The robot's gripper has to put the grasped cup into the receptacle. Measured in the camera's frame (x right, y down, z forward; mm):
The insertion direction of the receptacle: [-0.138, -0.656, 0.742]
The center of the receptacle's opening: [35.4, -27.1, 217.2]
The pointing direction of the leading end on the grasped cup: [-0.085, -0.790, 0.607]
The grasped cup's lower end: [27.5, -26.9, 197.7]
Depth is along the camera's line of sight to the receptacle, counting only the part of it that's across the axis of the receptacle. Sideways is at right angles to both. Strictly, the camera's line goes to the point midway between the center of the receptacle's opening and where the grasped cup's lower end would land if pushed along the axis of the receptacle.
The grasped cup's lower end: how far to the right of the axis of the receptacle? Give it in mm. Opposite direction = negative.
-3.5
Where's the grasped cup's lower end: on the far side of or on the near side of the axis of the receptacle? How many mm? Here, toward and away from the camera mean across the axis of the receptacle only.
near side, 15.7 mm
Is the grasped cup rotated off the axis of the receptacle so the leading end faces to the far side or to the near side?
near side
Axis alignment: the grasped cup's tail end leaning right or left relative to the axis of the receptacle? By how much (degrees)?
left, 7.3°
